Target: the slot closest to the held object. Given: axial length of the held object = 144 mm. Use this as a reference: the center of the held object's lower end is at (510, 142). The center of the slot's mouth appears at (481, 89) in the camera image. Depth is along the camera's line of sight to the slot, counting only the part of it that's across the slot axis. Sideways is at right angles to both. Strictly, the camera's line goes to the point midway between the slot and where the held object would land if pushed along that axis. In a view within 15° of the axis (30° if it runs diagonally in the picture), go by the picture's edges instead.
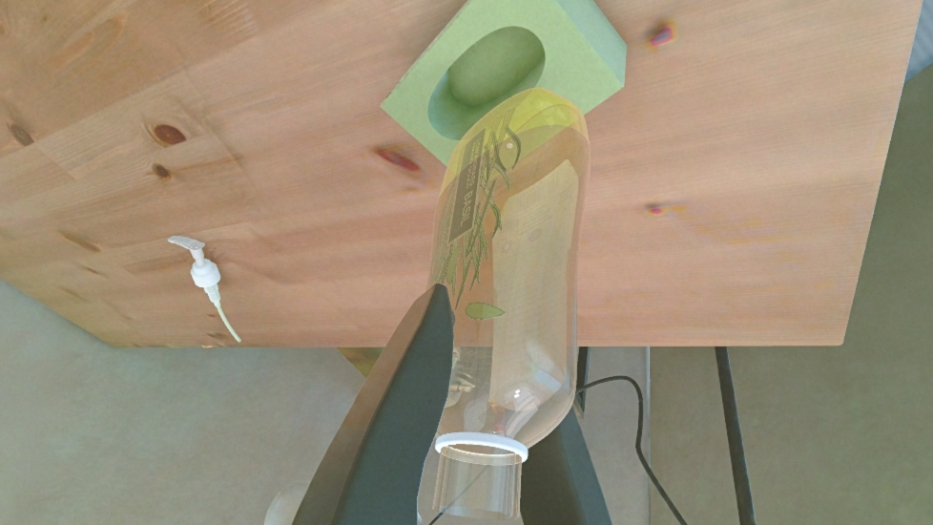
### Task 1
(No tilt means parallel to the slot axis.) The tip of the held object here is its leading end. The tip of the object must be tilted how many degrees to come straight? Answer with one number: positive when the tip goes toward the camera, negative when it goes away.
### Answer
-1.7°
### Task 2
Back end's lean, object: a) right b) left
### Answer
a
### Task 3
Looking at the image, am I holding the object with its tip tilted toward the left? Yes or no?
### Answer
Yes
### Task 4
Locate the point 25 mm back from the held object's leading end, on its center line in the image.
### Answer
(506, 180)
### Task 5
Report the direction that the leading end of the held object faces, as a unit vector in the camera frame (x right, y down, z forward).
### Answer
[0.10, -0.79, 0.60]
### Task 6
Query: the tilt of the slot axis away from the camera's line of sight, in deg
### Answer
30.6
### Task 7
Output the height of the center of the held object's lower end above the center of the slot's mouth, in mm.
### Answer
40
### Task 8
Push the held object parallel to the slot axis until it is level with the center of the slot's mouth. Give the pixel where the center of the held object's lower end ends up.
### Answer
(526, 98)
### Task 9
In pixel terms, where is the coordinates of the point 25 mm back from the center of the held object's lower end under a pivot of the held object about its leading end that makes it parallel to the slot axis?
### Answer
(498, 176)
